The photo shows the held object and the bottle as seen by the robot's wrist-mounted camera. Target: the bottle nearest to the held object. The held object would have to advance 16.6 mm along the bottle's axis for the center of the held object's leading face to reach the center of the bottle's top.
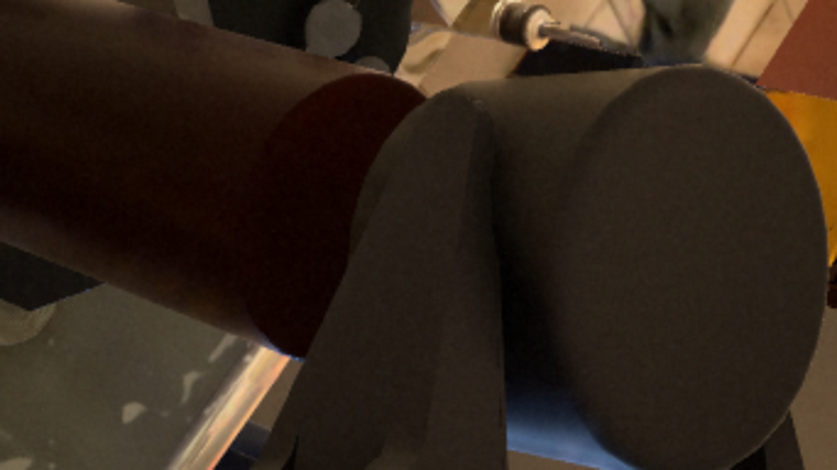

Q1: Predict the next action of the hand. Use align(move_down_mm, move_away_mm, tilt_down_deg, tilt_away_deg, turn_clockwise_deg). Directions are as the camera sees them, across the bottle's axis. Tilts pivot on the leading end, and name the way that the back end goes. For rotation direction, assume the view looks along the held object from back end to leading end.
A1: align(0.6, 0.0, 9, 11, 0)

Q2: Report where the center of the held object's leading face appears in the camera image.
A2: x=496, y=260

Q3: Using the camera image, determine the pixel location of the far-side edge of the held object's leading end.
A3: x=618, y=296

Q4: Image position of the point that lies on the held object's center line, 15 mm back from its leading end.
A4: x=622, y=268

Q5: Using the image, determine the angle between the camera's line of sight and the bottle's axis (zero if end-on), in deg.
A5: 46

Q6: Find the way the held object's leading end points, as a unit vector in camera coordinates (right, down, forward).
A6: [-0.66, -0.04, 0.75]

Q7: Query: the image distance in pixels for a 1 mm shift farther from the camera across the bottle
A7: 7.6

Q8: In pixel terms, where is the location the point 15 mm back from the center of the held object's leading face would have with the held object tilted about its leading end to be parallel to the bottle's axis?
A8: x=635, y=306

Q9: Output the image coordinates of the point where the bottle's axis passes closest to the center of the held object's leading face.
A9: x=494, y=266

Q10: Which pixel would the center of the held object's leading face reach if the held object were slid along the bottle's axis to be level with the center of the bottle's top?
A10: x=364, y=217
